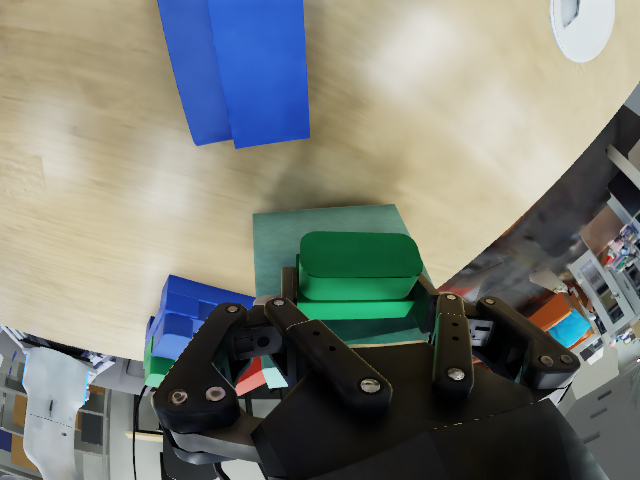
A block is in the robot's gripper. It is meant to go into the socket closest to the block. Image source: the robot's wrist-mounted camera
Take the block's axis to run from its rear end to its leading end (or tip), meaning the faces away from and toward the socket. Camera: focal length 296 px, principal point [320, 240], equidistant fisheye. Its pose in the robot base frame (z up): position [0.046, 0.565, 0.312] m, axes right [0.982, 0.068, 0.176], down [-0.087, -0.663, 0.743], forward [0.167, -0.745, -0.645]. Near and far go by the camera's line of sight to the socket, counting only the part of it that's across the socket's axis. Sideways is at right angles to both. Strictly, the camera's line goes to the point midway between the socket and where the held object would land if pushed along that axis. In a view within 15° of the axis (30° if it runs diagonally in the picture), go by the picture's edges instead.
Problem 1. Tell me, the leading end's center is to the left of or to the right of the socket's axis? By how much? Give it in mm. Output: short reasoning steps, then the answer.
Leading end at [349, 295], socket at [372, 308]
Gap along the axis ≈ 3.6 mm
Pushed straight in, it lands at [348, 298]
Its miss has a component of 25.6 px left
Scale that way ≈ 1.69 px/mm
Offset = 25.6 / 1.69 = 15.1 mm
=> Left, 15.1 mm
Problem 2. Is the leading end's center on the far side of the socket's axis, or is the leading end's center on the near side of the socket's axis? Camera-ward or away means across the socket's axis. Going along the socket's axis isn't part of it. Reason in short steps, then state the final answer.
Leading end at [349, 295], socket at [372, 308]
Gap along the axis ≈ 3.6 mm
Pushed straight in, it lands at [348, 298]
Its miss has a component of 2.1 px to the far side
Scale that way ≈ 1.45 px/mm
Offset = 2.1 / 1.45 = 1.4 mm
=> Far side
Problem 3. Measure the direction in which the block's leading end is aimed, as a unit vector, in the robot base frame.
[-0.01, -1.00, -0.02]
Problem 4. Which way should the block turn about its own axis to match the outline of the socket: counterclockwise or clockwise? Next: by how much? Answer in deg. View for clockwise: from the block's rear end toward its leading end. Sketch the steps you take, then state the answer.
Across its leading end, its midline runs from [295, 295] to [400, 294]
Matched to the socket, that would run from [295, 301] to [399, 288]
So it's rolled about 8° clockwise
=> Counterclockwise, 8 degrees
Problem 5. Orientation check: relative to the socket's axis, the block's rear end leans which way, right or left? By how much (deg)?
Right, 1 degree
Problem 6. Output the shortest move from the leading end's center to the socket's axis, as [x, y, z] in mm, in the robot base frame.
[12.1, 0.0, 9.3]
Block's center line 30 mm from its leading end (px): [359, 265]
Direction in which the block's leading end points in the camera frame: [-0.08, 0.65, 0.75]
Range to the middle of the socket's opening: 17.6 cm
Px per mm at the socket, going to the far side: 1.5
